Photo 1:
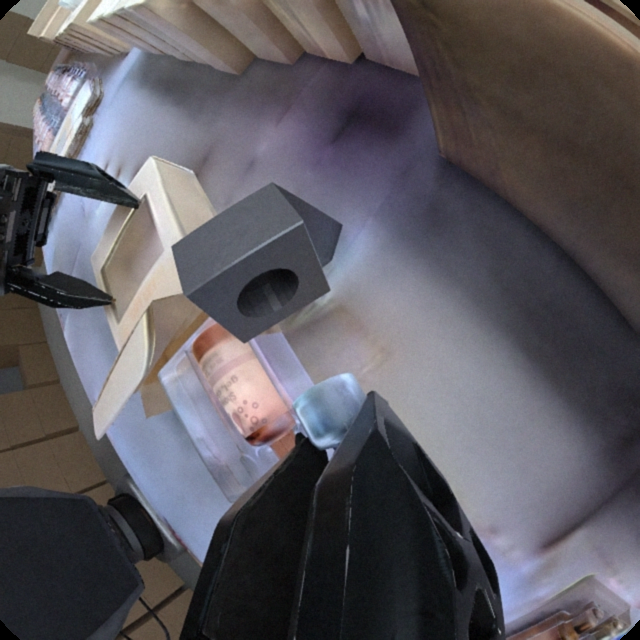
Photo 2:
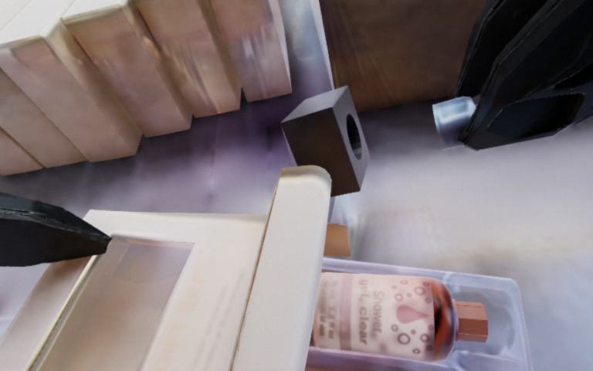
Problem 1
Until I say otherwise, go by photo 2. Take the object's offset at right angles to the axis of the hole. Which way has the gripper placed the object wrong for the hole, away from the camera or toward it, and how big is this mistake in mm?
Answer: Away from the camera, 1 mm.
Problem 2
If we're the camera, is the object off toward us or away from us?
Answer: away from us
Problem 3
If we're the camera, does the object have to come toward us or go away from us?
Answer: toward us
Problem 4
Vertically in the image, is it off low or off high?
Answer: Low
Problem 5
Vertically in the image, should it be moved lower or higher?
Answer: Higher
